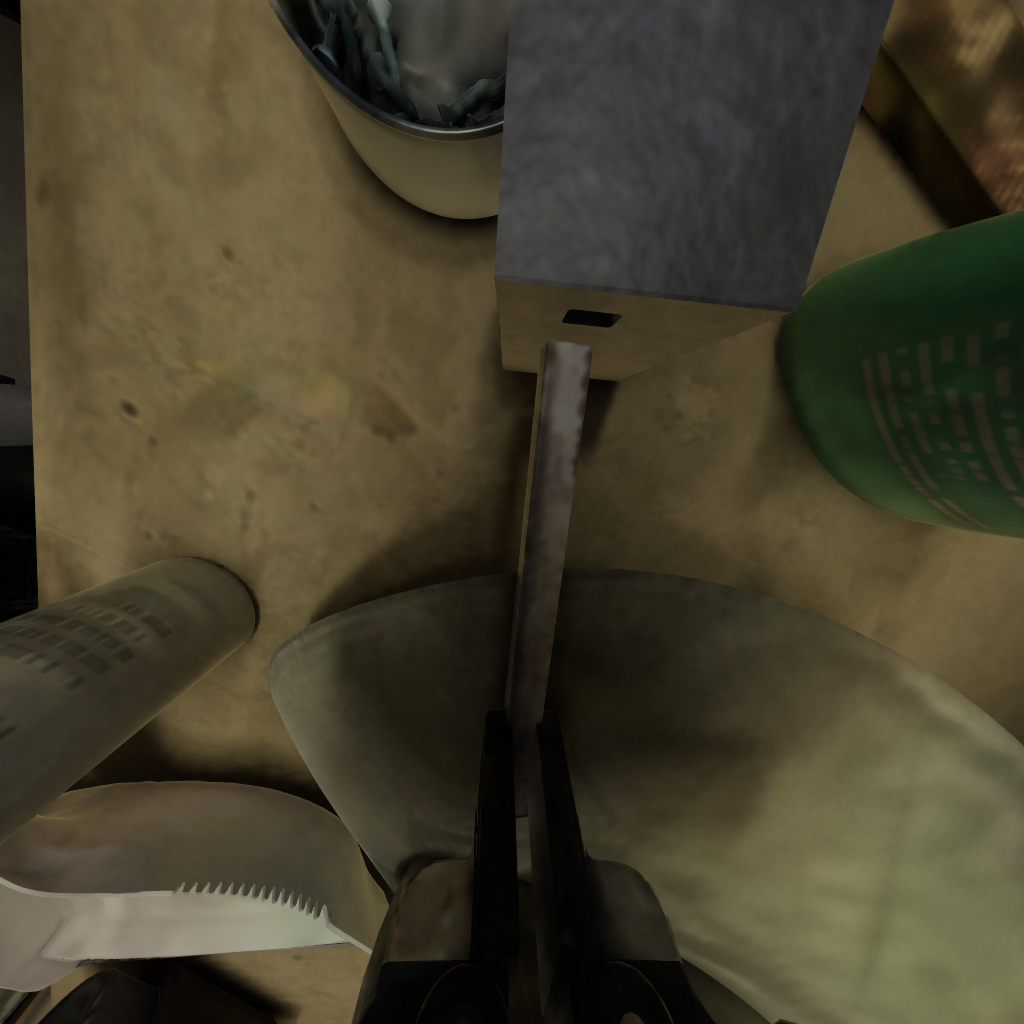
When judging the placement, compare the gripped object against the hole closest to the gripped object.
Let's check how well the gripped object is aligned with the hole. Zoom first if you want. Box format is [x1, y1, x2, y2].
[480, 240, 790, 550]
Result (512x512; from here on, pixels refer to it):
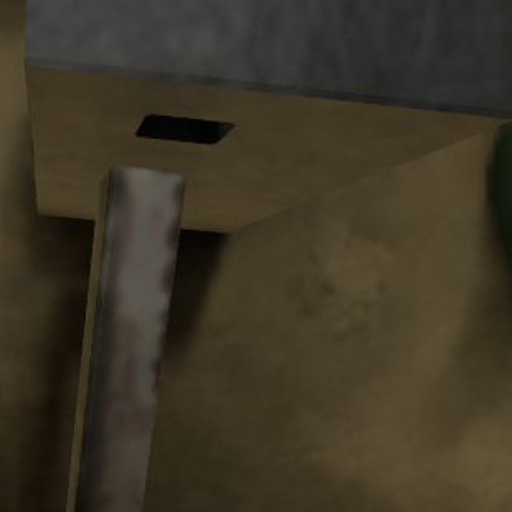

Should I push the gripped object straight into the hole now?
Not yet. Tilt the gripped object's back end 3.2° to the far side, pivoting on its leading end. Roll it 6.9° counterclockwise, as seen from its back end. Shift the gripped object 0.39 cm right and 0.16 cm to the far side. Then guide it straight in.

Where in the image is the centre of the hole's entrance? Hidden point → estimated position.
(183, 130)

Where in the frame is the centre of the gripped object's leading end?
(142, 175)

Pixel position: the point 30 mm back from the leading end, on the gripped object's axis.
(111, 432)

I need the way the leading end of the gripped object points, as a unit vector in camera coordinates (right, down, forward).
[0.09, -0.97, -0.23]

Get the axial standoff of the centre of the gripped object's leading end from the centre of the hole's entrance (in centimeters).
0.52 cm

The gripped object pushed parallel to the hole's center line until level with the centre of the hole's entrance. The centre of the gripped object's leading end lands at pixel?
(148, 123)

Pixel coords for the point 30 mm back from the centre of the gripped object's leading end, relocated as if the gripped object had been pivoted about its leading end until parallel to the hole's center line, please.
(110, 430)
